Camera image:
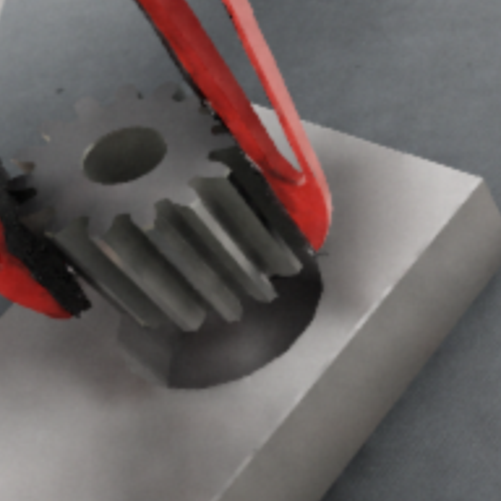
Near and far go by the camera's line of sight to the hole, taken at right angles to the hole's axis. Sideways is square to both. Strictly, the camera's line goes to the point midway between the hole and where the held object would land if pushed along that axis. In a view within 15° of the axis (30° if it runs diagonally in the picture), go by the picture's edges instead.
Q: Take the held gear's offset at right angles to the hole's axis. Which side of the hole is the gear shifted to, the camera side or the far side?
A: The far side, 1.5 mm.
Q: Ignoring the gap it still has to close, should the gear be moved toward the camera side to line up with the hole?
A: Yes
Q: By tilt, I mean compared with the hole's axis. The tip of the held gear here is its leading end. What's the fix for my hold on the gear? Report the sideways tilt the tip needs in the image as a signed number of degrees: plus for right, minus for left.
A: 2°
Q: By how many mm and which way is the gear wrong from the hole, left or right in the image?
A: 6.0 mm right
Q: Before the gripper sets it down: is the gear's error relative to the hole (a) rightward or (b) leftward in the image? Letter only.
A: a
